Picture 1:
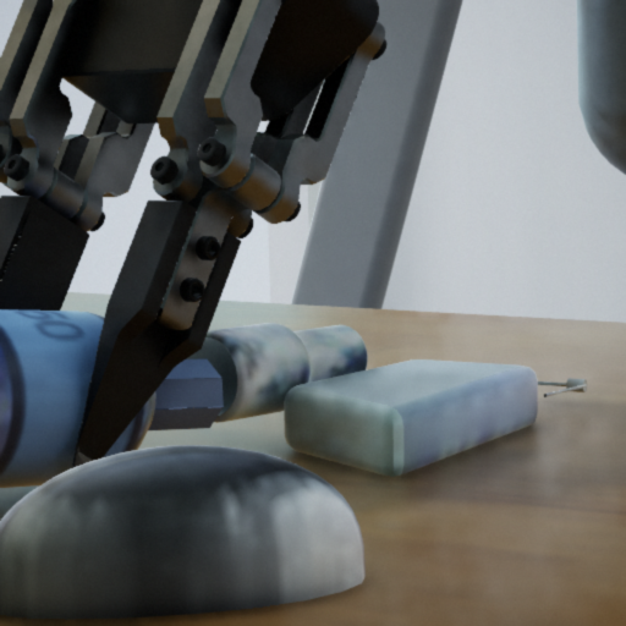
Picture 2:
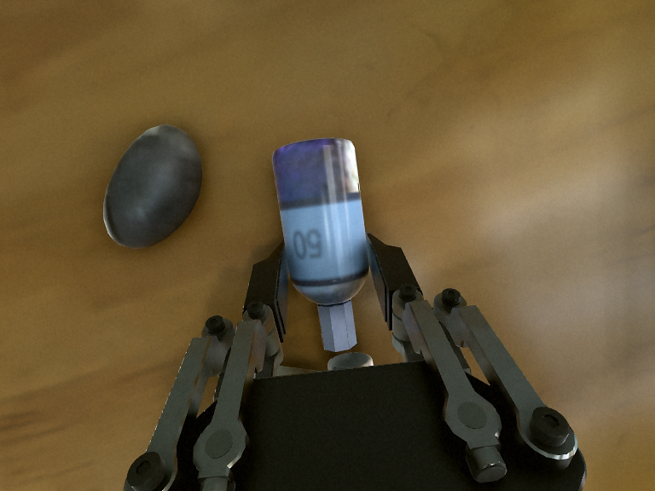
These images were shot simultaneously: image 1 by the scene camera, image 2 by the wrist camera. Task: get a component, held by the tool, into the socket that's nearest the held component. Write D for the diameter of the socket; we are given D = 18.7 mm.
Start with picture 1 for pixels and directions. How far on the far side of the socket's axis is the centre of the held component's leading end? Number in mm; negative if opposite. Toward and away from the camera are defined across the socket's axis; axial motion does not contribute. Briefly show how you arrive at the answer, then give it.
Picture 1: leading end at (198, 394), socket at (209, 377)
Picture 2: leading end at (339, 343), socket at (349, 359)
Let g be the gap along the axis, d the offset away from picture 1's camera, and s the offset downward in picture 1
s ≈ 3.5 mm
In picture 1 it looks 3.2 mm out along the axis: 0.72 g + 0.69 d = 3.2
In picture 2 it looks -3.9 mm across the axis (right is positive): 0.98 d - 0.2 s = -3.9
Solving: g = 7.6 mm, d = -3.3 mm
So: -3.3

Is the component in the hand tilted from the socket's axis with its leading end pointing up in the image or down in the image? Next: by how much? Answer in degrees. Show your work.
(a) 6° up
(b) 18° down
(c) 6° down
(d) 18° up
Leading end at (198, 394)
50 mm back along its center line: (36, 398)
If it were straight, that would be at (35, 421)
The difference has a component of 22.5 px up in the image
At about 4.54 px/mm, that's 22.5 / 4.54 = 5.0 mm
Its back end leans asin(5.0 / 50) = 6° that way, so its leading end points down in the image
So: c

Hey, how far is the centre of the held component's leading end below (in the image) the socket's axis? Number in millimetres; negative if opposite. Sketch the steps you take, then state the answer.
Leading end at (198, 394), socket at (209, 377)
Gap along the axis ≈ 7.6 mm
Pushed straight in, it lands at (221, 390)
Its miss has a component of 14.7 px down in the image
Scale that way ≈ 4.16 px/mm
Offset = 14.7 / 4.16 = 3.5 mm
So: 3.5

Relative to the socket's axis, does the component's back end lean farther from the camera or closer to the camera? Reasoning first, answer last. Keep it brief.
If it were straight, the component would be seen about 47° from end-on
It's seen about 45° from end-on
Its back end leans 47 - 45 = 2° closer to the camera, so its leading end points farther from the camera
So: Closer

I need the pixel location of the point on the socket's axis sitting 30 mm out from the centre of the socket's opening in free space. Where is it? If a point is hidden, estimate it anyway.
(116, 392)

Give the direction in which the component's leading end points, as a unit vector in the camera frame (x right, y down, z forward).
[0.67, 0.01, 0.74]

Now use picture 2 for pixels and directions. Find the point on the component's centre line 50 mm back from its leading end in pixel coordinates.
(326, 245)

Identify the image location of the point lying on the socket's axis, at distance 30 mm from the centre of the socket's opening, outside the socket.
(341, 299)

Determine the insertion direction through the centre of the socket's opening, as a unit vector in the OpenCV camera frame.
[0.13, 0.99, 0.03]

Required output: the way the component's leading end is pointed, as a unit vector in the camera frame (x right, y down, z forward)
[0.14, 0.98, 0.13]

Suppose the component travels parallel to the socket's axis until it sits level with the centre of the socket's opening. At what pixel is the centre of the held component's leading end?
(341, 358)

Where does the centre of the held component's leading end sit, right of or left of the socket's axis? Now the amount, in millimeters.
Left, 3.9 mm

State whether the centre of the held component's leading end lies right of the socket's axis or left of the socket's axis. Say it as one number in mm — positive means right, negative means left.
-3.9
